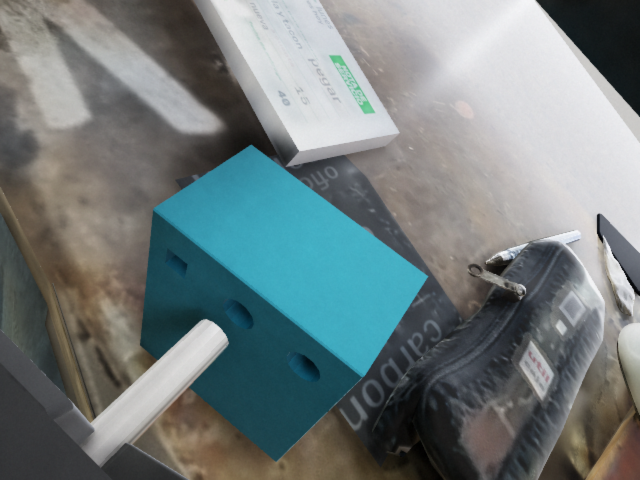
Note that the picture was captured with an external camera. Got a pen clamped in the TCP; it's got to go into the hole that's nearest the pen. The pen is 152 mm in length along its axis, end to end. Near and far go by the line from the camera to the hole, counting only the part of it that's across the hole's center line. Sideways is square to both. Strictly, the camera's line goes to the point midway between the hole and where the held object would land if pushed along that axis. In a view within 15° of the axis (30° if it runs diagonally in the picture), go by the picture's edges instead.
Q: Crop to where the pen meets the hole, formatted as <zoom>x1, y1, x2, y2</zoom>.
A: <zoom>100, 280, 260, 440</zoom>
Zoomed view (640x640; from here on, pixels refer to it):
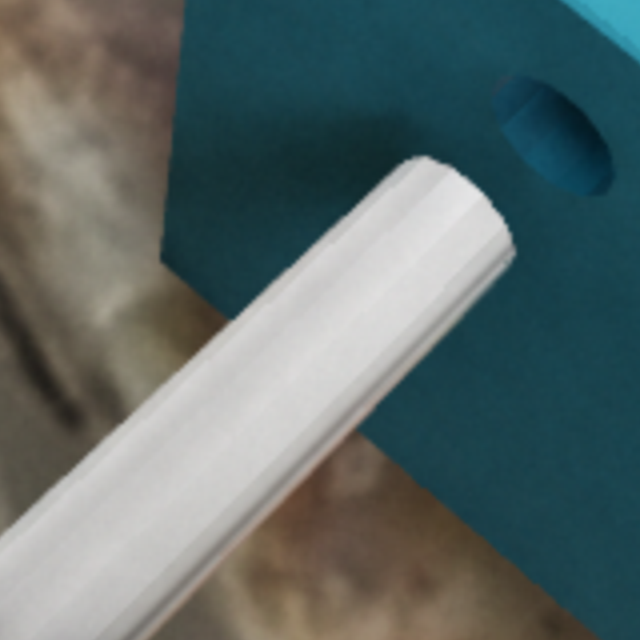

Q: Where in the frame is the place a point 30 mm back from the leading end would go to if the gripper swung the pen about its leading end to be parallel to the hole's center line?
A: (108, 560)

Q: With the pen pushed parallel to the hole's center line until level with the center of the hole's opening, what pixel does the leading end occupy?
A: (529, 142)

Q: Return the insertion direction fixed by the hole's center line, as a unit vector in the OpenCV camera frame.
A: [0.53, -0.54, 0.66]

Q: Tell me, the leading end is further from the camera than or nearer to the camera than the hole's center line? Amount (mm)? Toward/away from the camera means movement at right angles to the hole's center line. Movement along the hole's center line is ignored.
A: Further, 3 mm

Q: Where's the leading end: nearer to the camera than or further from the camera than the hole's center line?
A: Further

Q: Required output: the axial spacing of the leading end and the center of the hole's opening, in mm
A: 8 mm

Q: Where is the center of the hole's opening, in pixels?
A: (552, 136)

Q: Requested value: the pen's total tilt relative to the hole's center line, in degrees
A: 1 deg
